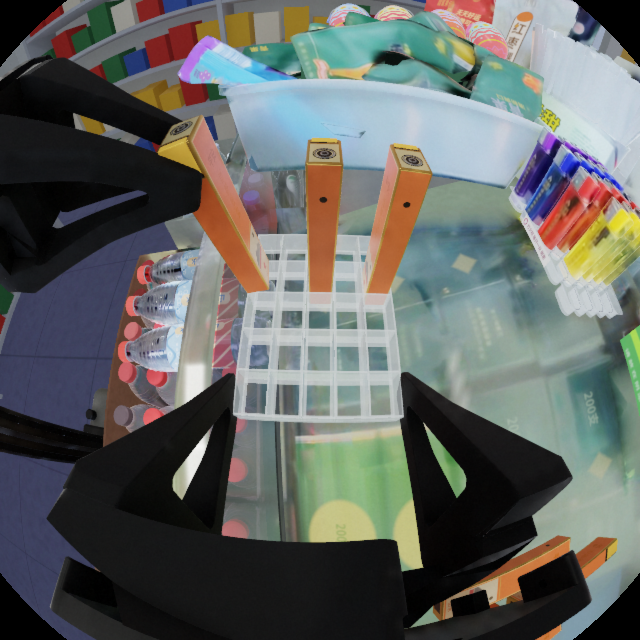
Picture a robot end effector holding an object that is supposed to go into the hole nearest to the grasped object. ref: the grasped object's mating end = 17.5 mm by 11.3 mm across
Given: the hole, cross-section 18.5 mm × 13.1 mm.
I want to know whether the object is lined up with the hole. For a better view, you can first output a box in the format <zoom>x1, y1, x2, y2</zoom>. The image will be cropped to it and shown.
<zoom>170, 170, 330, 330</zoom>
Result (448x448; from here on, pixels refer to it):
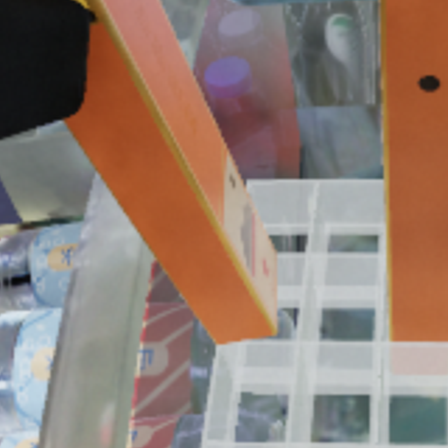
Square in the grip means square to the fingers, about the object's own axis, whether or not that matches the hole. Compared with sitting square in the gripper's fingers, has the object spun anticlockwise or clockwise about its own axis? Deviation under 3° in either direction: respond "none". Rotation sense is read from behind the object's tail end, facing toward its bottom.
none
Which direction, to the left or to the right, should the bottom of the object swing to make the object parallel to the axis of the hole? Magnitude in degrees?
Left, 8.3°
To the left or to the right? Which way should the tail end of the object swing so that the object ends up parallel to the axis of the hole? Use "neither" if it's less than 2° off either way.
Right
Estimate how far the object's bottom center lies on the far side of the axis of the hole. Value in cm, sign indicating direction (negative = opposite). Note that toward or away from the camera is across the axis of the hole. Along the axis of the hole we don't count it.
-0.2
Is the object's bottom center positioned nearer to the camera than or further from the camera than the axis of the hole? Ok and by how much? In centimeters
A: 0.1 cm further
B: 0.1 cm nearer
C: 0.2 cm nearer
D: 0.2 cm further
C
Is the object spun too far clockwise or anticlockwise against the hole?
anticlockwise
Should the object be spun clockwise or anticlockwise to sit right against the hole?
clockwise
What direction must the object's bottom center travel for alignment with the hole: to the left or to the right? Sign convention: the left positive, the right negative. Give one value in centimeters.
-0.3
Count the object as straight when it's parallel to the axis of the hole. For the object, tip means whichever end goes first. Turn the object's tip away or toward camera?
toward
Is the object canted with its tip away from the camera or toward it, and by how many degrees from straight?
Tip away from the camera, 1.7°
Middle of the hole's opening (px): (264, 296)
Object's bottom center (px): (247, 298)
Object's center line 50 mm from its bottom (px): (132, 94)
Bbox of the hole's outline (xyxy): [221, 256, 305, 339]
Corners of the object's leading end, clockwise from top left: (218, 264), (277, 252), (279, 336), (216, 347)
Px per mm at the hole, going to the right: 5.6
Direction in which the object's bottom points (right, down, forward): [0.11, 0.39, 0.91]
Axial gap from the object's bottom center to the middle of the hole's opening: 0.3 cm
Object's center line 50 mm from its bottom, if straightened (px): (185, 69)
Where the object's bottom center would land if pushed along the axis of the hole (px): (250, 308)
